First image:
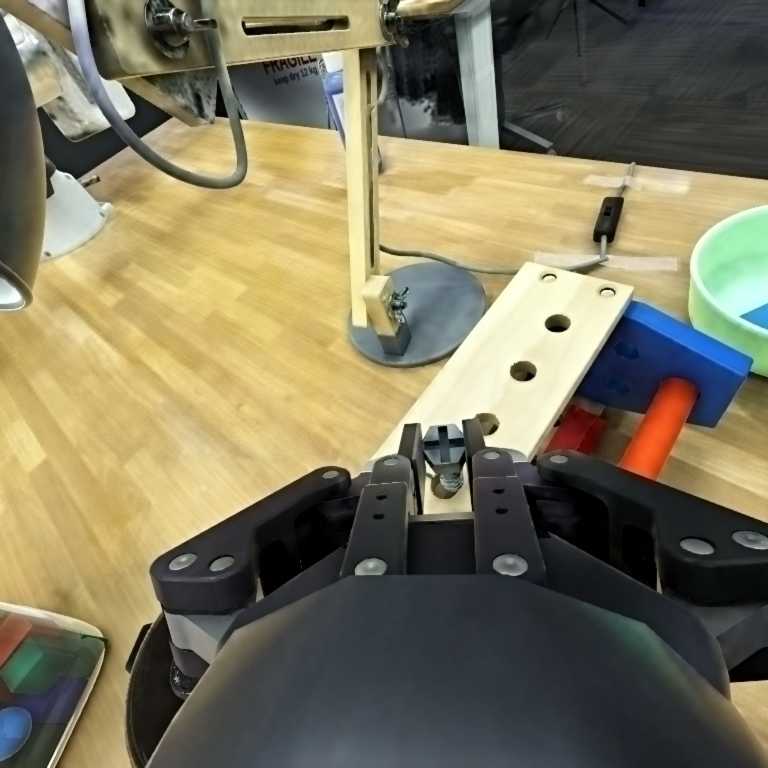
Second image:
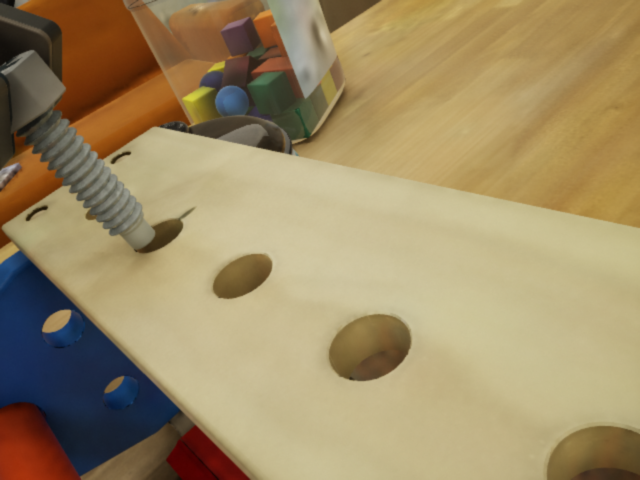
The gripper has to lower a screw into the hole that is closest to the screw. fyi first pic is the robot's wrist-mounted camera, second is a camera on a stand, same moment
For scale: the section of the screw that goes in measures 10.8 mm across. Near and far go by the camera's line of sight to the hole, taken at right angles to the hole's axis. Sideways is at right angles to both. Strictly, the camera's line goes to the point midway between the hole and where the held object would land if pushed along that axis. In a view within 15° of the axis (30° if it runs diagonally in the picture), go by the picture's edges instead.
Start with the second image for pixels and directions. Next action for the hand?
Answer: Swing the screw's rear end 7° right, pivoting on its leading end. Move the screw 3.9 mm right and 2.6 mm away from the camera. Then slide it straight in.
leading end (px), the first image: (453, 484)
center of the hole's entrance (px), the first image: (444, 484)
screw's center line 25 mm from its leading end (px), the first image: (449, 467)
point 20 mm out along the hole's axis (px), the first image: (437, 467)
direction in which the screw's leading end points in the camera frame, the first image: [0.20, 0.51, 0.84]
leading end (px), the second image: (144, 240)
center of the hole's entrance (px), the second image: (158, 235)
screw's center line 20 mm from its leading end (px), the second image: (93, 184)
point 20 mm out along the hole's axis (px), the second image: (118, 174)
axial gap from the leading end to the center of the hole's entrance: 2.0 mm
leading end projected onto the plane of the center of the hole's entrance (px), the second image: (148, 246)
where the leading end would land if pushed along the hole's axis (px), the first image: (453, 486)
